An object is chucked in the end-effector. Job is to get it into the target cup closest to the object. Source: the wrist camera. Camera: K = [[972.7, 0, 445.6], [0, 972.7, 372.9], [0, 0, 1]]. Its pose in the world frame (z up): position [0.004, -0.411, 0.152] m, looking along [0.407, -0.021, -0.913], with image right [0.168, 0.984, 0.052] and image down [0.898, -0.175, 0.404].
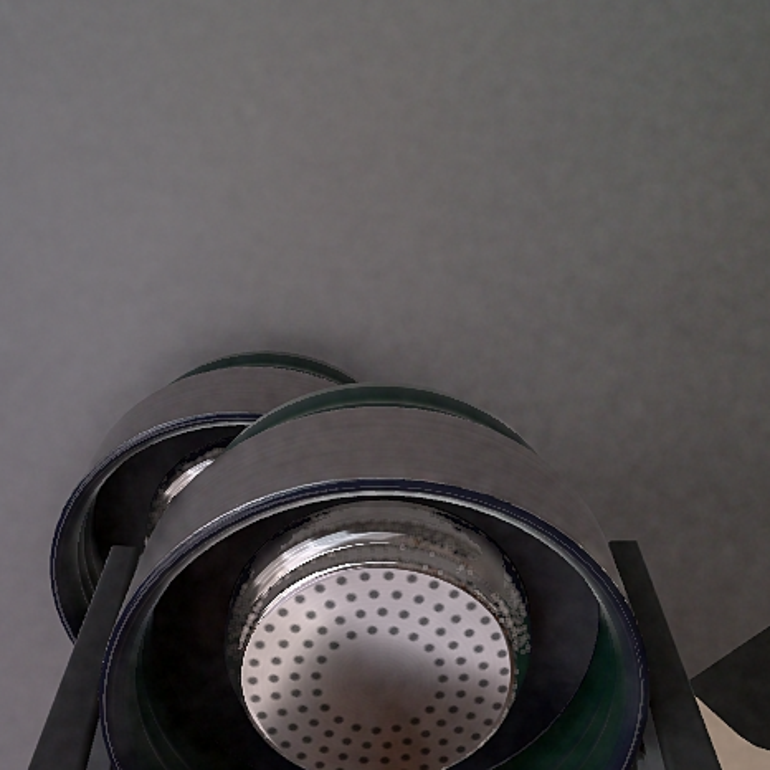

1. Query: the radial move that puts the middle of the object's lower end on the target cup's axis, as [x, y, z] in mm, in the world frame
[10.5, -25.3, 0.0]
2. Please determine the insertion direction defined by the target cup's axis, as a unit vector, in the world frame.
[0.00, 0.00, -1.00]
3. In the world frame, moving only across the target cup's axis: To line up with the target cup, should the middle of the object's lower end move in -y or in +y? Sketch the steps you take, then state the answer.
Move right ≈ -20.6 mm, along [0.32, 0.95, 0.00]
Move away from the camera ≈ 18.0 mm, along [0.95, -0.32, 0.00]
y: -20.6 × 0.95 + 18.0 × -0.32 = -25.3 mm
Answer: -y
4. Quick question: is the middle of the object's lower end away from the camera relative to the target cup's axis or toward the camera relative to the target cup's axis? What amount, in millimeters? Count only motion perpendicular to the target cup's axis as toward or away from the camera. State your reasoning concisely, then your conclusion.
Leading end at (380, 551), target cup at (250, 588)
Gap along the axis ≈ 11.3 mm
Pushed straight in, it lands at (380, 513)
Its miss has a component of 88.1 px toward the camera
Scale that way ≈ 4.89 px/mm
Offset = 88.1 / 4.89 = 18.0 mm
Answer: Toward, 18.0 mm
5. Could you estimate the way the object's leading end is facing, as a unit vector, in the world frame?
[0.01, -0.01, -1.00]
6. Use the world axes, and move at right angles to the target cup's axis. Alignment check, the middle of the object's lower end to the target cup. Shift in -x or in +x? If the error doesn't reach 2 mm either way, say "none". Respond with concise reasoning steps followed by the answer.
Move right ≈ -20.6 mm, along [0.32, 0.95, 0.00]
Move away from the camera ≈ 18.0 mm, along [0.95, -0.32, 0.00]
x: -20.6 × 0.32 + 18.0 × 0.95 = 10.5 mm
Answer: +x
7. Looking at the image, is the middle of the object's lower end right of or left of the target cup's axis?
Right
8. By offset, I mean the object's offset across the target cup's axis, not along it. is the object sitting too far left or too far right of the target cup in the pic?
too far right
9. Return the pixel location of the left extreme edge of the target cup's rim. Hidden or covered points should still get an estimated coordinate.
(58, 569)
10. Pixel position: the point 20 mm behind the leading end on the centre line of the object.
(379, 631)
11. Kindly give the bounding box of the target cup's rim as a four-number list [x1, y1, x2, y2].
[60, 423, 434, 729]
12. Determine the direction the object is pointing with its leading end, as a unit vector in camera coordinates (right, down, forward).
[-0.06, -0.40, 0.92]
